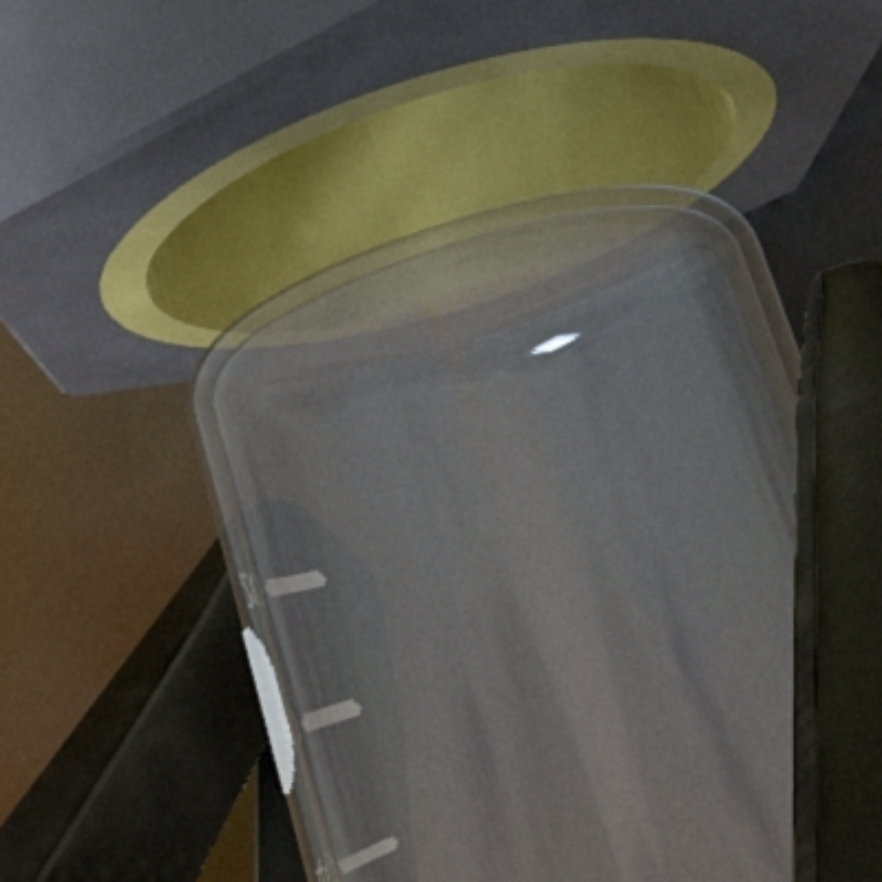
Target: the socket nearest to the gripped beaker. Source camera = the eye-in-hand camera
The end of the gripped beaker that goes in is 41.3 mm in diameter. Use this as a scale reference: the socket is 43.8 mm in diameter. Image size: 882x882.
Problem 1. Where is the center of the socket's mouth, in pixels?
(448, 214)

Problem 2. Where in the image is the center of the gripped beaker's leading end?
(460, 278)

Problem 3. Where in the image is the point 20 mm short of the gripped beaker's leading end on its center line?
(546, 554)

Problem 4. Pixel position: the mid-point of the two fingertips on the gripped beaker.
(569, 435)

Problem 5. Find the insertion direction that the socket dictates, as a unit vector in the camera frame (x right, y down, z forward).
[-0.30, -0.89, 0.34]

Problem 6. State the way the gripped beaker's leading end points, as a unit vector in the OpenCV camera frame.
[-0.30, -0.92, 0.27]

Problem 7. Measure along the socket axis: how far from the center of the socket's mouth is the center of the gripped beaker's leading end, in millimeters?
5.0 mm

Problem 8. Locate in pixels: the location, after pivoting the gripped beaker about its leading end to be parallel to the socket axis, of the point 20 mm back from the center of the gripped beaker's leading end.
(547, 552)

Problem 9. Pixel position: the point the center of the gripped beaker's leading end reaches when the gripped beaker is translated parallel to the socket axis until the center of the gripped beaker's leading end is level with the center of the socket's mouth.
(440, 214)

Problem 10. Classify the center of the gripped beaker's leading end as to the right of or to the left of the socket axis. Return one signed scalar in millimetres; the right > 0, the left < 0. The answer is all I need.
-0.6

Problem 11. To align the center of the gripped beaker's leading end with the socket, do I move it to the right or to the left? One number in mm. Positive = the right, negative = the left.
0.6
